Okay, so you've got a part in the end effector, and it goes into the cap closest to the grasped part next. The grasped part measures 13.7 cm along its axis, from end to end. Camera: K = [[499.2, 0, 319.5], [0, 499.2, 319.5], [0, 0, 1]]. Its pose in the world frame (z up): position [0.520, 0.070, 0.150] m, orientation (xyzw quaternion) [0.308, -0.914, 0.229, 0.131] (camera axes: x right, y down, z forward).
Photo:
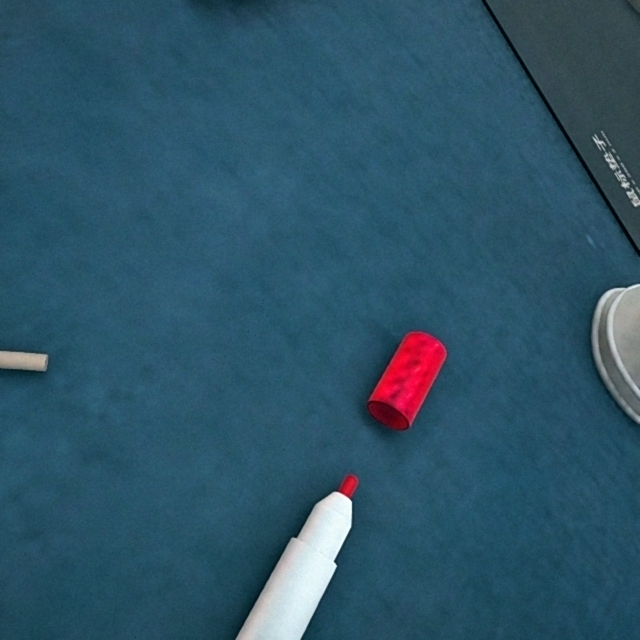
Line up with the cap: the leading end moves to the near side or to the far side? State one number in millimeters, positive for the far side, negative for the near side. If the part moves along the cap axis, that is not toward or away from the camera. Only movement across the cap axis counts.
+0.4
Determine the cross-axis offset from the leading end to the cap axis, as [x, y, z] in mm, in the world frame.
[-0.4, 0.0, -0.3]
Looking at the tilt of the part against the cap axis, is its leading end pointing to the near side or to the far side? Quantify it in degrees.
near side, 0.7°
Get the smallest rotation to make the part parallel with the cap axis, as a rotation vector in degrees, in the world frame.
[0, 0, -1]
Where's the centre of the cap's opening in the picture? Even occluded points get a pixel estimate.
(387, 416)
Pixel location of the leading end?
(353, 476)
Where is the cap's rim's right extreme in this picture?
(406, 427)
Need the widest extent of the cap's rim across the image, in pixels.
43 px
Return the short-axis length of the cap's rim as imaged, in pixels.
18 px
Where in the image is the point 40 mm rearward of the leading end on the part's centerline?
(283, 609)
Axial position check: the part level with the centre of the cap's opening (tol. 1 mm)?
no
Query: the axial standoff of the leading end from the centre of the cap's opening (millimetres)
23.0 mm
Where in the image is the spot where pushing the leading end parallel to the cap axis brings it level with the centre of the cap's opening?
(387, 415)
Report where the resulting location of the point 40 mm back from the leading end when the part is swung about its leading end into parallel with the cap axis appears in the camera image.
(281, 607)
